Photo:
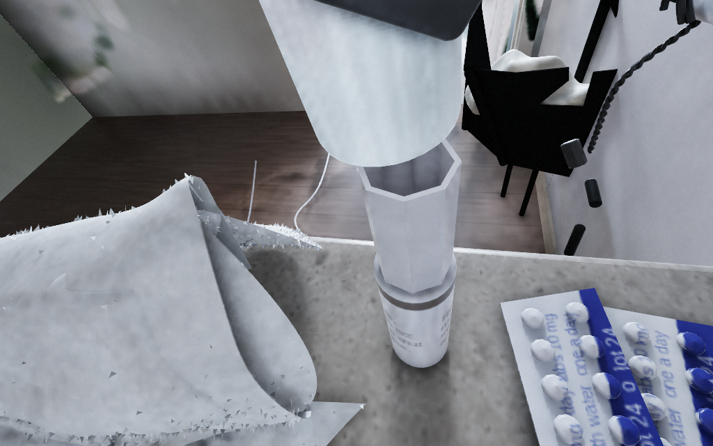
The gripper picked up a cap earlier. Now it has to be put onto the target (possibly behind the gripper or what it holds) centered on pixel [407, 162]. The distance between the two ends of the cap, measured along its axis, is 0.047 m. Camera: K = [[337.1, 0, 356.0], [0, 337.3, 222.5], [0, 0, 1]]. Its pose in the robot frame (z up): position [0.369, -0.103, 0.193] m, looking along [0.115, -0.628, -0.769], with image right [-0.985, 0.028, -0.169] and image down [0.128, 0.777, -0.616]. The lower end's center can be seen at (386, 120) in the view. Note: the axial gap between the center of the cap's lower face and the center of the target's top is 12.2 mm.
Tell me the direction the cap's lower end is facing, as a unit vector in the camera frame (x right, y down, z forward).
[0.24, 0.58, 0.78]
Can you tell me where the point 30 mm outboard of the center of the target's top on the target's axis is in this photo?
(397, 28)
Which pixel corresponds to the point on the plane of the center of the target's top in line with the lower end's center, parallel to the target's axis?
(392, 164)
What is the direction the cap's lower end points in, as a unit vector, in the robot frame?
[-0.07, -0.04, -1.00]
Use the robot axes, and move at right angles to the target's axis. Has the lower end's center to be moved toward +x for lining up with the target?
no
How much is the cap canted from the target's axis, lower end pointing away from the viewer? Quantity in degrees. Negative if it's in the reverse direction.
+2.3
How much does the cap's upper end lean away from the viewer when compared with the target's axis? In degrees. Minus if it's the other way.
-2.3
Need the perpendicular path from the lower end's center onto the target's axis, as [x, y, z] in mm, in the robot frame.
[-3.5, 0.2, 0.0]
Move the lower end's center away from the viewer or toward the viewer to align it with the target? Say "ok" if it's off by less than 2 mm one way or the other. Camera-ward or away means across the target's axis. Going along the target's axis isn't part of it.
ok
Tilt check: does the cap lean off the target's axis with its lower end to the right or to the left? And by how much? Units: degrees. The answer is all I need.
3.9° right
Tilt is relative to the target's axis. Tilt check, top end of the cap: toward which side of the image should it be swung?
Right
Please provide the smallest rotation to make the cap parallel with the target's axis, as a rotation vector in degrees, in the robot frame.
[2, -4, 0]
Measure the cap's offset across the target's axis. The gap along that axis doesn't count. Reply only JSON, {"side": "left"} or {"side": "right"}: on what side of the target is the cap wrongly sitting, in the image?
{"side": "left"}
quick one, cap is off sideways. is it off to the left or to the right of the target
to the left
